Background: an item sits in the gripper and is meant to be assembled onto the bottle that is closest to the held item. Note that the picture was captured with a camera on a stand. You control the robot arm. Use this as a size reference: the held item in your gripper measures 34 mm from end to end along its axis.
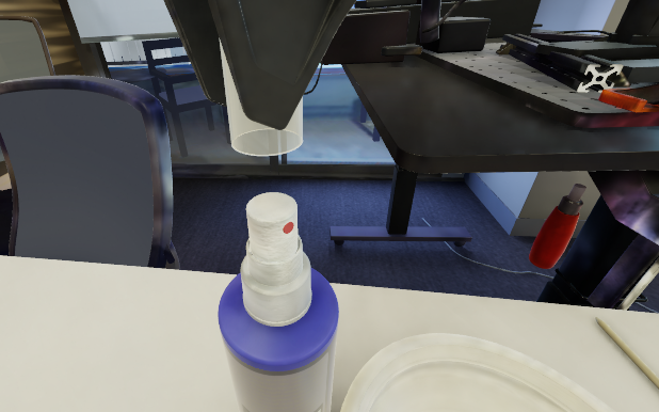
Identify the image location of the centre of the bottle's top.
(271, 204)
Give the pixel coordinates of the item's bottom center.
(267, 141)
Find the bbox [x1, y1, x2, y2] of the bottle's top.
[245, 191, 297, 220]
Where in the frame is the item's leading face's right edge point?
(302, 139)
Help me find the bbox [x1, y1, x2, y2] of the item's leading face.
[231, 128, 302, 156]
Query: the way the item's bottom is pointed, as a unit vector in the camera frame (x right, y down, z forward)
[0.04, 0.87, 0.50]
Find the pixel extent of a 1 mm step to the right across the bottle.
3.0
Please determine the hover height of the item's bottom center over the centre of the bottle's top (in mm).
22 mm
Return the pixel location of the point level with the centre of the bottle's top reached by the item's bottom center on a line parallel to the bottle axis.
(271, 199)
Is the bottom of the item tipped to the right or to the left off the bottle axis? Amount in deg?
Left, 1°
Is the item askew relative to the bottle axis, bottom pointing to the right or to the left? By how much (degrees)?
Left, 1°
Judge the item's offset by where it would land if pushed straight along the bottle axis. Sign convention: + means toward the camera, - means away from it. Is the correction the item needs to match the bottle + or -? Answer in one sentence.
The correction is +.
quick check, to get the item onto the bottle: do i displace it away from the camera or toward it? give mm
toward the camera, 3 mm
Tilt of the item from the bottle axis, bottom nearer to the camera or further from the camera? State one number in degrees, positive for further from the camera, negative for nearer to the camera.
0
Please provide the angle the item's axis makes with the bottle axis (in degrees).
1°
